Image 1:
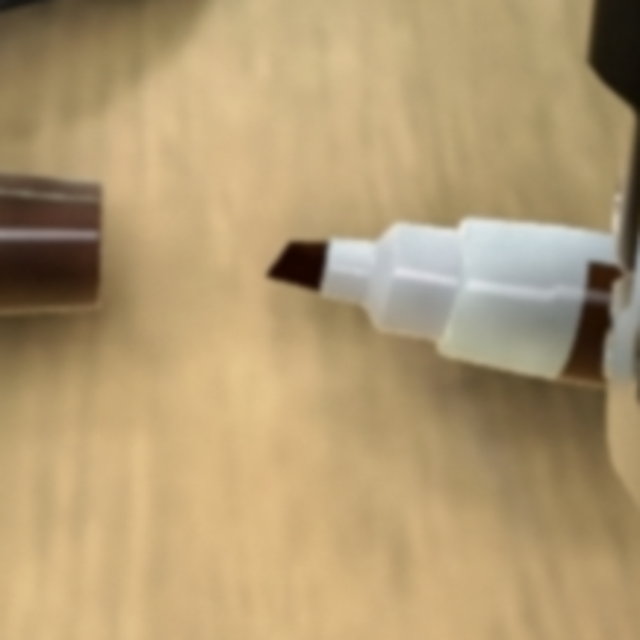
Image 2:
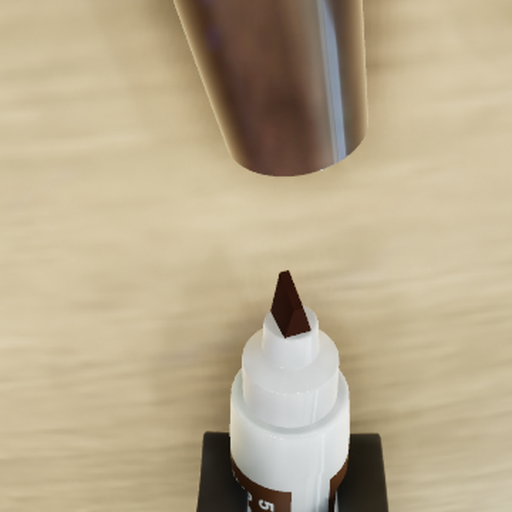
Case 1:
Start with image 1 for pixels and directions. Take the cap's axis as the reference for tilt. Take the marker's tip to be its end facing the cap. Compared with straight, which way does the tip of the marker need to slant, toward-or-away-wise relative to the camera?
Toward the camera

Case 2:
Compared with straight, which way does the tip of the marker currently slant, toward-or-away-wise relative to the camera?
Away from the camera

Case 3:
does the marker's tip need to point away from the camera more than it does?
no

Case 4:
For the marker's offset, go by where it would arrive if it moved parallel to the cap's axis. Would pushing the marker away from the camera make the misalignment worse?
No

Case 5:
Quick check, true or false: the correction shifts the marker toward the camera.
False

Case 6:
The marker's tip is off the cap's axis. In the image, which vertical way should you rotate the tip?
Down

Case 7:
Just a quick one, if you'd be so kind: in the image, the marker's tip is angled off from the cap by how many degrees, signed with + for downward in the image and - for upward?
-8°

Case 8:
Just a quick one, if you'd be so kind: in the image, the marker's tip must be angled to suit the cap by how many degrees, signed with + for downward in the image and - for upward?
+8°

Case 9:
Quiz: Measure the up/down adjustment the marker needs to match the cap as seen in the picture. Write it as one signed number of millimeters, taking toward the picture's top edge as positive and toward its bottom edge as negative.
+1.6 mm

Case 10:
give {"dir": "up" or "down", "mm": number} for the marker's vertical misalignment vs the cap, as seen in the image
{"dir": "down", "mm": 1.6}

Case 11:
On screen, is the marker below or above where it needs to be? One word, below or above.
below
